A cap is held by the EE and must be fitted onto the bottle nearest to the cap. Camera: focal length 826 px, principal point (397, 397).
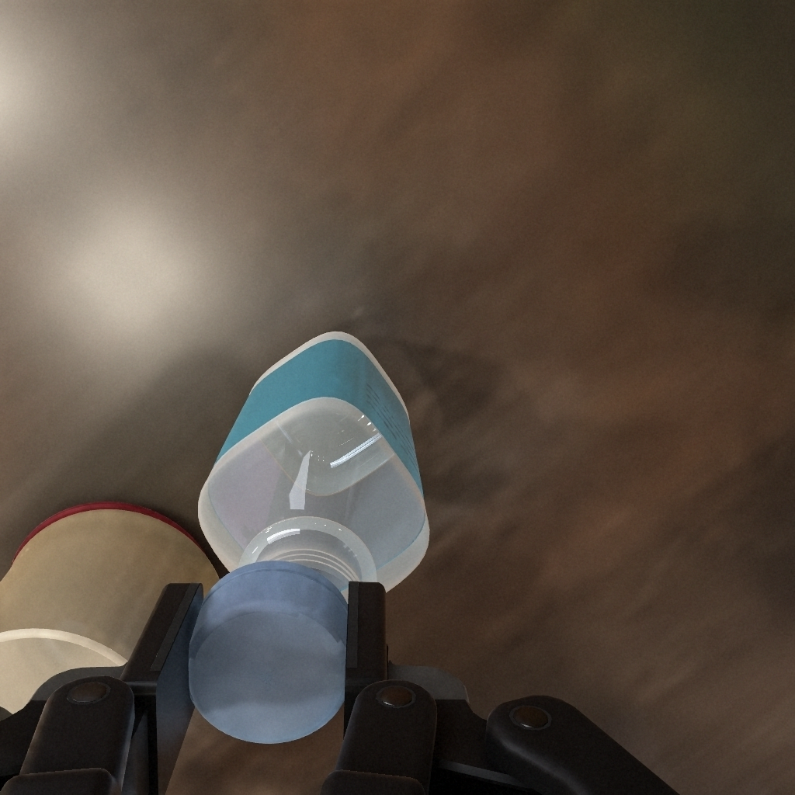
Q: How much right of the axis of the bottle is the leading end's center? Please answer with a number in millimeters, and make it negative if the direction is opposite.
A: -5.0

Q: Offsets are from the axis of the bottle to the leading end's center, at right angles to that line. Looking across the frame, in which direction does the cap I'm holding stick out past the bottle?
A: To the left.

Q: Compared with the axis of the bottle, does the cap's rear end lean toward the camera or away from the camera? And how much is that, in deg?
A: away, 1°

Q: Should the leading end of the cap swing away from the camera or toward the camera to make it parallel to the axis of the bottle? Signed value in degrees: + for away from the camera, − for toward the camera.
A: +1

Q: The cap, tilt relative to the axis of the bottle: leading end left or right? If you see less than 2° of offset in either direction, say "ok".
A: ok

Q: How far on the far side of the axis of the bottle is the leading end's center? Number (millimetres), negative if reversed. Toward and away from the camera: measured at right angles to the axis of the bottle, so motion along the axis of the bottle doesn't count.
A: -2.8

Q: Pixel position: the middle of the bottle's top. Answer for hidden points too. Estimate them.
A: (302, 619)

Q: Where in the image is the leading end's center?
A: (275, 629)

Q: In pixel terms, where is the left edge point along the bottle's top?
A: (238, 610)

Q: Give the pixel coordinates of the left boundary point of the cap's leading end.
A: (197, 619)

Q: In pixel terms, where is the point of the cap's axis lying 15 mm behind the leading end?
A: (268, 675)

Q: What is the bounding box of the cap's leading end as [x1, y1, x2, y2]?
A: [197, 559, 353, 695]

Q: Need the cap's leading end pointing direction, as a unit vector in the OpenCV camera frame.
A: [-0.05, -0.29, 0.96]

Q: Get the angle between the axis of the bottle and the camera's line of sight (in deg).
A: 31°

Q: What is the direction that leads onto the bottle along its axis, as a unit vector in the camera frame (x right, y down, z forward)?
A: [-0.04, -0.27, 0.96]

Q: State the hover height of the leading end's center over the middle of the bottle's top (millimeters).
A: 9.5 mm

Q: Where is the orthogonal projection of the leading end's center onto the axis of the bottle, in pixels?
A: (298, 644)

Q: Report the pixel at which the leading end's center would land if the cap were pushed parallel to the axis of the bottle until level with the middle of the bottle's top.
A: (280, 604)
